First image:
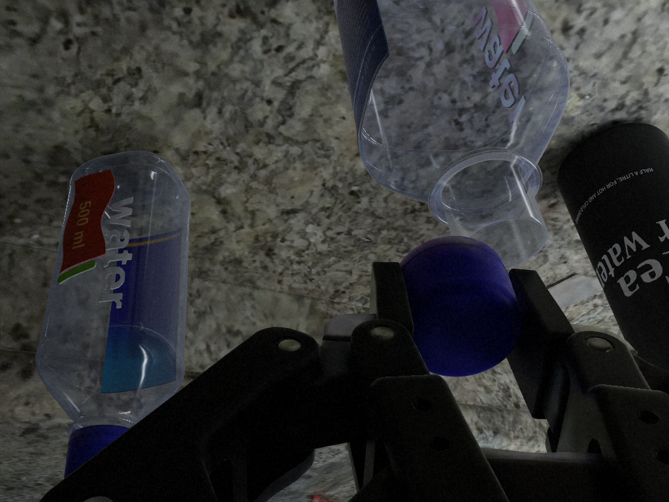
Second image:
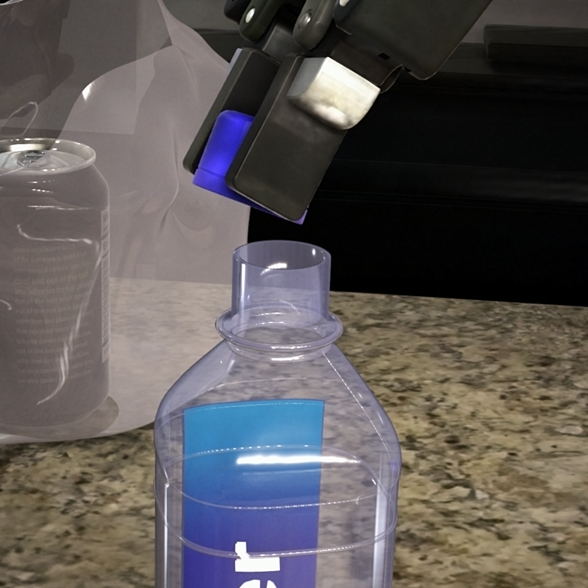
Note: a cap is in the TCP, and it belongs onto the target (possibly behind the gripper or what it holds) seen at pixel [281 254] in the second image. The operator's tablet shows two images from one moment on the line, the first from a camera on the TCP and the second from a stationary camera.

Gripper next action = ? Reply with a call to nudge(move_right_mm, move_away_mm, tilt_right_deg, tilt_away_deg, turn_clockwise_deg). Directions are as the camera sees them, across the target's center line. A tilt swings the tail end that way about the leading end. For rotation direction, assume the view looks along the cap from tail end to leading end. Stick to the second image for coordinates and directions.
nudge(9.5, -13.6, -19, -16, 0)
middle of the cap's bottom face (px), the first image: [449, 285]
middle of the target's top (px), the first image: [501, 245]
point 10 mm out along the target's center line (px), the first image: [511, 274]
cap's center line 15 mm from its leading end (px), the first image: [457, 318]
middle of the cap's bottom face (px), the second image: [246, 204]
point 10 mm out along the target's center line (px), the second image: [283, 217]
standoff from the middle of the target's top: 9.1 mm
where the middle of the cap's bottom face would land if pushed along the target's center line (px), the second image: [245, 237]
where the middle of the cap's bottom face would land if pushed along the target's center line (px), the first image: [442, 258]
